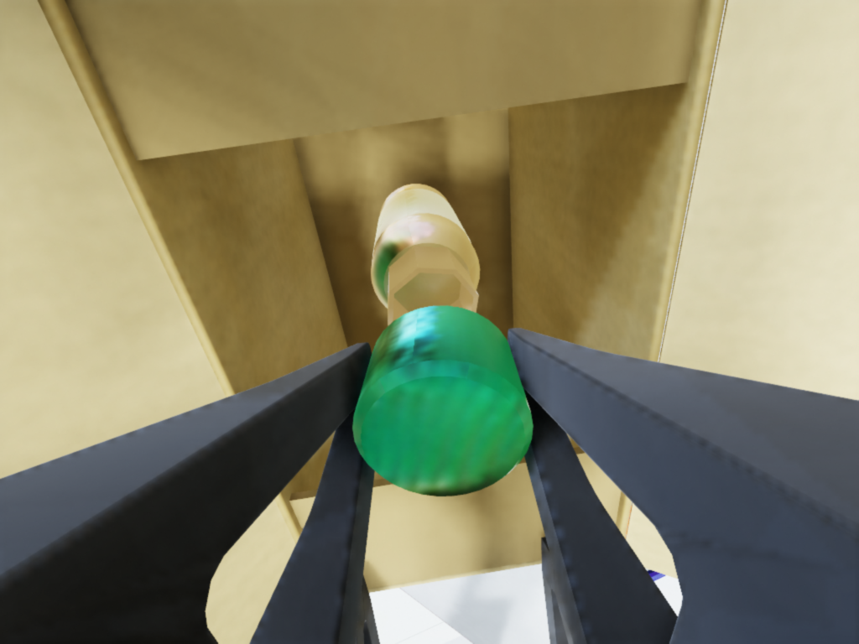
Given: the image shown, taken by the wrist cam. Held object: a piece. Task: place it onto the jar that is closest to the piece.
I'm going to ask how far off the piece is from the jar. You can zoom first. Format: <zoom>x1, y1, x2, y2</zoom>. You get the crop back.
<zoom>270, 200, 580, 510</zoom>
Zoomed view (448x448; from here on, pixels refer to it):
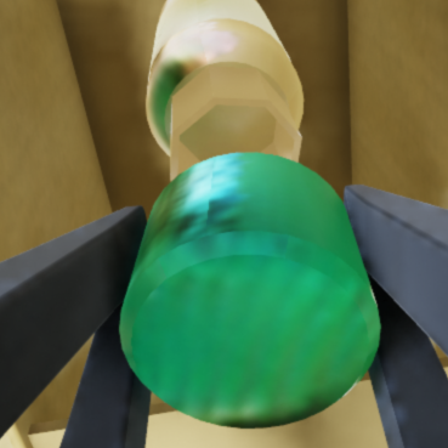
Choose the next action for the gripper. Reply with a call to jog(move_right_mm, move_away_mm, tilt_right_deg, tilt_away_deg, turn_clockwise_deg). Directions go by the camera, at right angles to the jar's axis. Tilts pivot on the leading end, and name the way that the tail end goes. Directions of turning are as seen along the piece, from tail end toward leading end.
jog(0.8, -1.7, 5, 2, 0)
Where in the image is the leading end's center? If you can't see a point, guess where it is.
(248, 243)
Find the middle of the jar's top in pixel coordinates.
(235, 159)
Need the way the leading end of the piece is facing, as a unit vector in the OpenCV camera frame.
[0.01, -0.45, 0.89]
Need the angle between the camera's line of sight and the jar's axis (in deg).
27 degrees
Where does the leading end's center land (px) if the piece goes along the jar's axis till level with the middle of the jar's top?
(233, 168)
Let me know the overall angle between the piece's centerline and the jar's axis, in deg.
6 degrees
